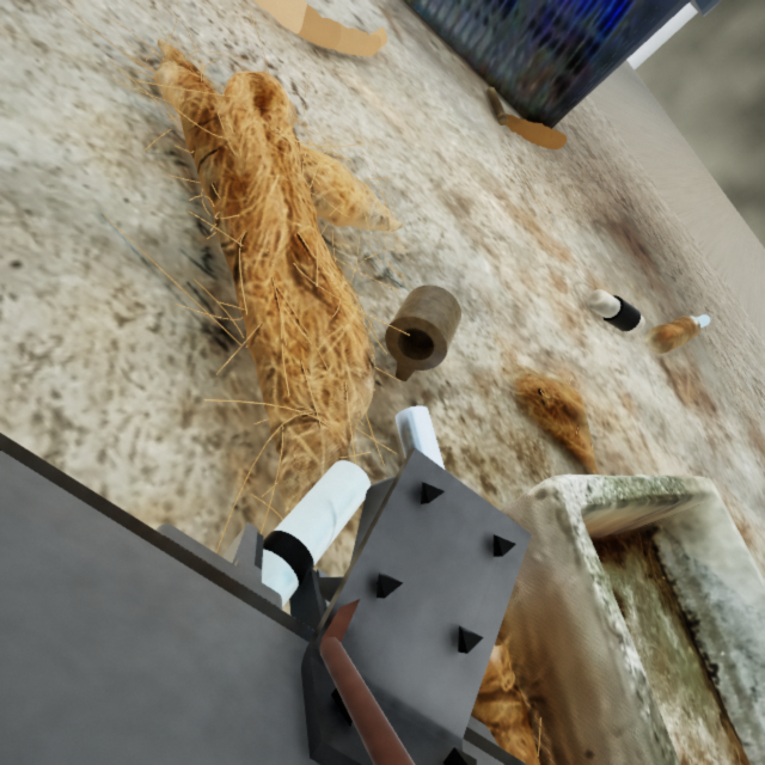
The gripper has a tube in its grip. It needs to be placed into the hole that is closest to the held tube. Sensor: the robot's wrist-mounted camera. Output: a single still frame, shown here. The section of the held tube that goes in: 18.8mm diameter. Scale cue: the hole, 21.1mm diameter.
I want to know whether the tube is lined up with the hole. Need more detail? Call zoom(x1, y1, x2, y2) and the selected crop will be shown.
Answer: zoom(290, 230, 700, 640)
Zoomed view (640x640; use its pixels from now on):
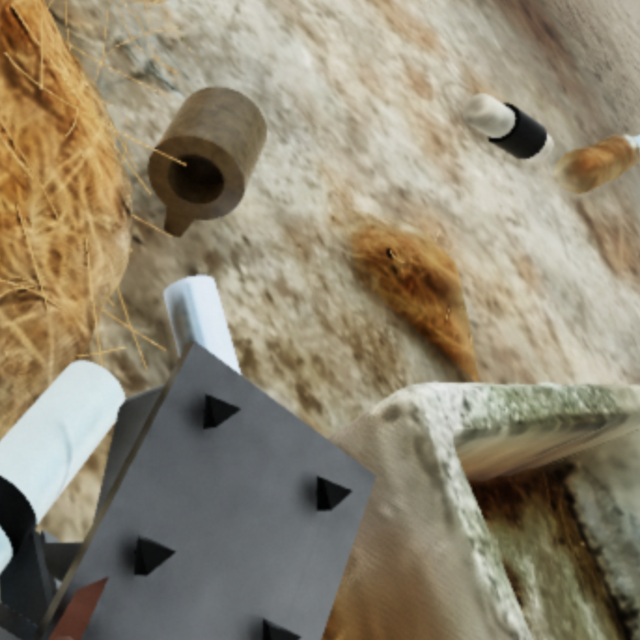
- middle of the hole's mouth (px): [195, 179]
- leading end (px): [94, 389]
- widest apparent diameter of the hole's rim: 59 px
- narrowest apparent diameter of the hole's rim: 47 px
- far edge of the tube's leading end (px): [84, 409]
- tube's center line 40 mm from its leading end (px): [5, 496]
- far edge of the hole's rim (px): [184, 200]
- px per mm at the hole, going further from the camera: 2.2
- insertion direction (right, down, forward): [0.33, -0.60, 0.73]
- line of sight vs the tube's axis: 51 deg
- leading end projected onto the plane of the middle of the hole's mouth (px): [198, 183]
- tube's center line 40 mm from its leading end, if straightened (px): [29, 518]

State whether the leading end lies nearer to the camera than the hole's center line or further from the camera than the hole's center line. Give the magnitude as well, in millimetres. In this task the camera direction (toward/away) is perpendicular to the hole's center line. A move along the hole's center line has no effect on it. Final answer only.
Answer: further, 0.7 mm
